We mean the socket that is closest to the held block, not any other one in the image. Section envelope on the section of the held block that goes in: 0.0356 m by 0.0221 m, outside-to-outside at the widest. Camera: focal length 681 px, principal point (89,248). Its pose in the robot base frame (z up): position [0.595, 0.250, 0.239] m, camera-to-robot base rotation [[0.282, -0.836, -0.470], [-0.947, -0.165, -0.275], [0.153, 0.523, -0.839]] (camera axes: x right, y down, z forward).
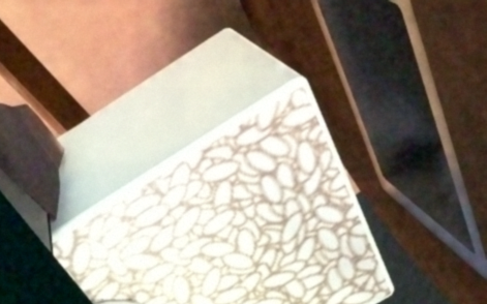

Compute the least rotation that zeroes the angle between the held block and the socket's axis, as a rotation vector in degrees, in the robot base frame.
[-2, -2, -1]
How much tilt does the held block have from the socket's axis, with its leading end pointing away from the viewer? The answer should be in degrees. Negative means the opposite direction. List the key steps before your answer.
Leading end at (314,159)
30 mm back along its center line: (120,279)
If it were straight, that would be at (117,272)
The difference has a component of 0.9 px toward the viewer
At about 1.04 px/mm, that's 0.9 / 1.04 = 0.9 mm
Its back end leans asin(0.9 / 30) = 2° that way, so its leading end points away from the viewer
Answer: 2
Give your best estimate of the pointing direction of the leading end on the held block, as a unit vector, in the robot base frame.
[0.74, -0.67, -0.04]
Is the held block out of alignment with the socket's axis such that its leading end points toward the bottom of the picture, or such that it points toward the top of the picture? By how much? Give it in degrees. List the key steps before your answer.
Leading end at (314,159)
30 mm back along its center line: (120,279)
If it were straight, that would be at (117,272)
The difference has a component of 6.8 px toward the bottom of the picture
At about 7.31 px/mm, that's 6.8 / 7.31 = 0.9 mm
Its back end leans asin(0.9 / 30) = 2° that way, so its leading end points toward the top of the picture
Answer: 2 deg up
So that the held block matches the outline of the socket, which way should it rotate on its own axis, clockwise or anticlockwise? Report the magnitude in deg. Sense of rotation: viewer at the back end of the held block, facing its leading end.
1 deg anticlockwise
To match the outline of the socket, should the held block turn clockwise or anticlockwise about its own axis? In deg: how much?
1 deg anticlockwise
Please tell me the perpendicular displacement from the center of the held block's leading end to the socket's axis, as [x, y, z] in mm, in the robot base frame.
[0.5, 0.5, 0.1]
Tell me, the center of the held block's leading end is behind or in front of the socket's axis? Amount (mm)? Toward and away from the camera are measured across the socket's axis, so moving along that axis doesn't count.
0.4 mm behind
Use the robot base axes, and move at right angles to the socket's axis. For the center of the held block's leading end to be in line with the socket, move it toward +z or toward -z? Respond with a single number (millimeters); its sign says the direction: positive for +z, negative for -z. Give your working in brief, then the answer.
Move toward the bottom of the picture ≈ -0.5 mm, along [-0.56, -0.60, 0.57]
Move away from the viewer ≈ -0.4 mm, along [-0.39, -0.42, -0.82]
z: -0.5 × 0.57 + -0.4 × -0.82 = 0.0 mm
Answer: 0.0
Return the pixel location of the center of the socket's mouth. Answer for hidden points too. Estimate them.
(389,110)
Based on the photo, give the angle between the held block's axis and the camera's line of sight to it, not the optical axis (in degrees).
78
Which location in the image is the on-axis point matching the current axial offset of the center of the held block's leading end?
(312,155)
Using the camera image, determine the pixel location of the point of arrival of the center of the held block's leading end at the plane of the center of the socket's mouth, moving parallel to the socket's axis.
(391,114)
